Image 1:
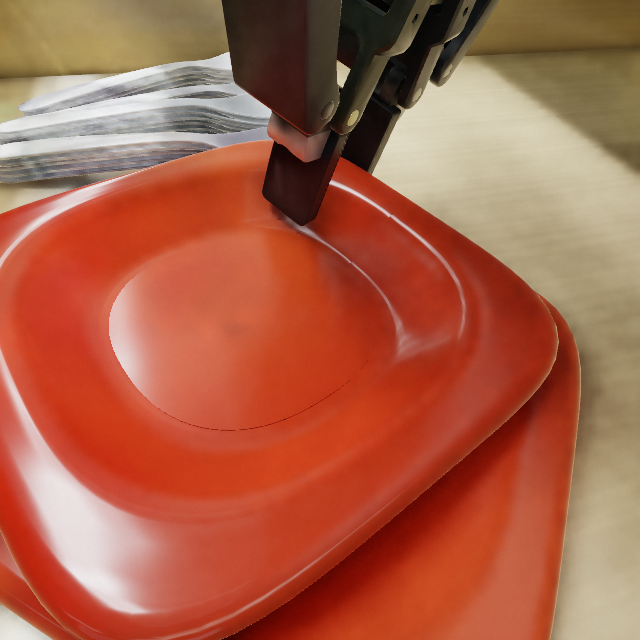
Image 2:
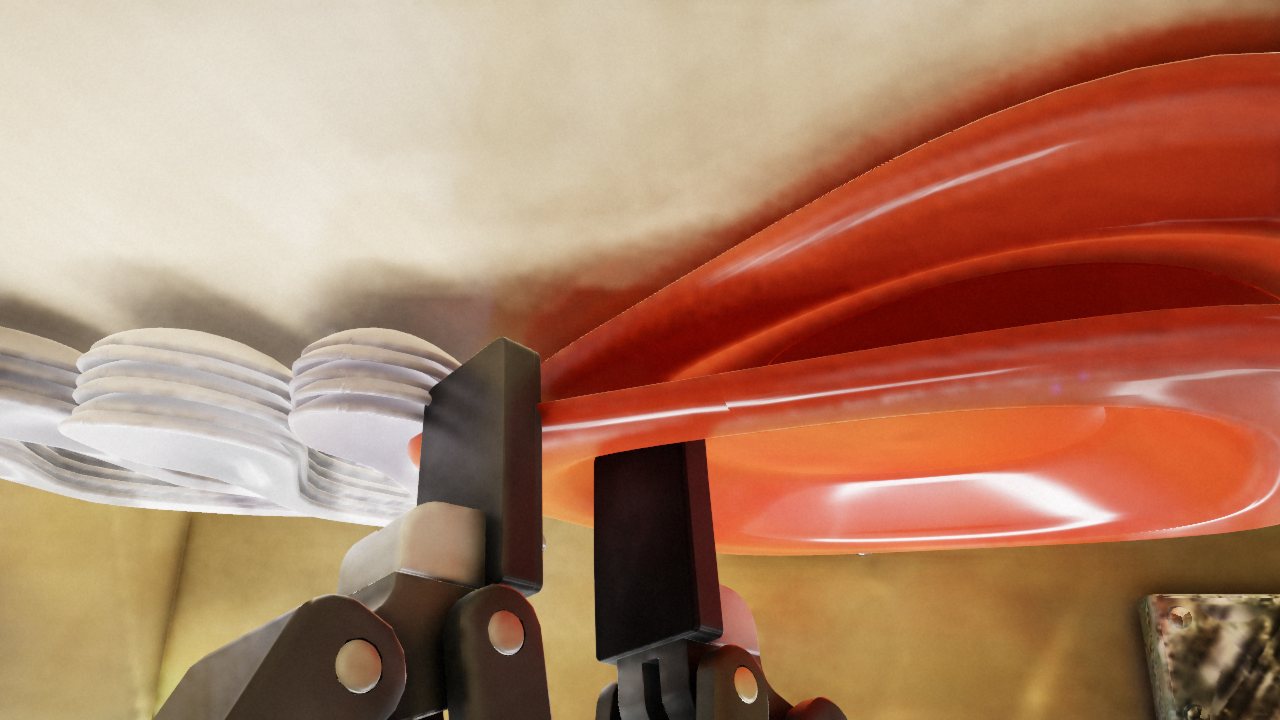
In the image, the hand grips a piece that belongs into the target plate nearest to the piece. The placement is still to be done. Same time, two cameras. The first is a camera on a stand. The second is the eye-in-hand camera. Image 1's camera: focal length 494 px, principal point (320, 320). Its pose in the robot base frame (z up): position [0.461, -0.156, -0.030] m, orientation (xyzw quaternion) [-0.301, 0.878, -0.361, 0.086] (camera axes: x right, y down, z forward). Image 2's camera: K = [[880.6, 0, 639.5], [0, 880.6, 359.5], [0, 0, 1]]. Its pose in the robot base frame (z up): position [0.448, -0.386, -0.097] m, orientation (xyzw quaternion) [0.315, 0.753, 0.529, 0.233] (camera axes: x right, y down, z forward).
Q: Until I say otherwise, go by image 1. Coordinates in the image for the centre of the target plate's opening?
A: (292, 366)

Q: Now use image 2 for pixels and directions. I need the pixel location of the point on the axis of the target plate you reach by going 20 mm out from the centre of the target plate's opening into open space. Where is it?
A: (1028, 517)

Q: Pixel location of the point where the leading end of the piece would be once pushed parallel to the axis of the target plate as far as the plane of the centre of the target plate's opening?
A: (885, 425)

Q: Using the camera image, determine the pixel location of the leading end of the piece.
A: (885, 426)

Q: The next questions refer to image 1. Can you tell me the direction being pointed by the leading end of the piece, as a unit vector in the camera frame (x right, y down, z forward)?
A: [-0.06, 0.69, 0.72]

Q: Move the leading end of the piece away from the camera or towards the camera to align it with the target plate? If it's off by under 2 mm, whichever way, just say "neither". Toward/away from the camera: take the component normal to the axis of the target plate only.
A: Towards

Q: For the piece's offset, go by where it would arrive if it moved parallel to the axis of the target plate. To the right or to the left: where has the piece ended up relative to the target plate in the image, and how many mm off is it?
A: To the left, 13.5 mm

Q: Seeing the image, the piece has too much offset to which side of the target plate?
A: The left

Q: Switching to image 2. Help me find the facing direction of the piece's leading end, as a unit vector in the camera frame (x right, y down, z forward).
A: [0.02, -0.94, 0.33]

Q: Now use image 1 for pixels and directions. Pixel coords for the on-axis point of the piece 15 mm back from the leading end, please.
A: (244, 280)

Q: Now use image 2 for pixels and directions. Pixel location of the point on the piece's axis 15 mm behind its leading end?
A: (891, 501)

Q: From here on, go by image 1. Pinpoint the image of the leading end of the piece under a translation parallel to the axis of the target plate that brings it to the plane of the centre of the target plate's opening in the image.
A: (246, 317)

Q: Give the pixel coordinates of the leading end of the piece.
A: (246, 316)

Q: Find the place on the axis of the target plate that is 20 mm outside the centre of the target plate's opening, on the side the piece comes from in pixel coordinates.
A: (294, 319)

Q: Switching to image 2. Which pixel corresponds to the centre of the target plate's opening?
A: (1014, 409)

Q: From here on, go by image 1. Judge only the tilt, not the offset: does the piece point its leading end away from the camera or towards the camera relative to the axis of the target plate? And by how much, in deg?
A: 0°
